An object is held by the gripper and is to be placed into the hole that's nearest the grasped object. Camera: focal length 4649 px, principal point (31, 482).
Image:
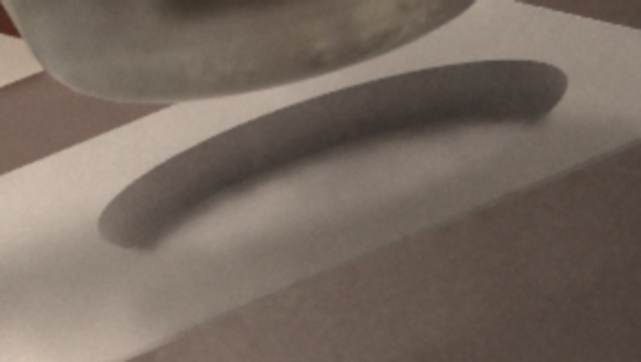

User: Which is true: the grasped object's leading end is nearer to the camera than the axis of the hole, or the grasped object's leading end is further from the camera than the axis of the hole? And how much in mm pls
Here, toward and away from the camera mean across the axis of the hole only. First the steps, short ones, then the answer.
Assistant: Leading end at (287, 59), hole at (329, 151)
Gap along the axis ≈ 21.1 mm
Pushed straight in, it lands at (323, 171)
Its miss has a component of 17.0 px nearer to the camera
Scale that way ≈ 1.38 px/mm
Offset = 17.0 / 1.38 = 12.3 mm
Answer: 12.3 mm nearer
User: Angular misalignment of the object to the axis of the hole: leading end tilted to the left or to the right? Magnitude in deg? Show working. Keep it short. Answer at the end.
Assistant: Leading end at (287, 59)
10 mm back along its center line: (273, 4)
If it were straight, that would be at (270, 5)
The difference has a component of 4.1 px to the right
At about 5.79 px/mm, that's 4.1 / 5.79 = 0.7 mm
Its rear end leans asin(0.7 / 10) = 4° that way, so its leading end points to the left
Answer: 4° left
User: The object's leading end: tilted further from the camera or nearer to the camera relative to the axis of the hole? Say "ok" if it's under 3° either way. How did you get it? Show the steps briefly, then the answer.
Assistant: Leading end at (287, 59)
10 mm back along its center line: (273, 4)
If it were straight, that would be at (270, 5)
The difference has a component of 0.4 px further from the camera
At about 1.21 px/mm, that's 0.4 / 1.21 = 0.3 mm
Its rear end leans asin(0.3 / 10) = 2° that way, so its leading end points nearer to the camera
Answer: ok
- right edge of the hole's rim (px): (566, 74)
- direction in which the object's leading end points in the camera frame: [0.25, 0.93, 0.26]
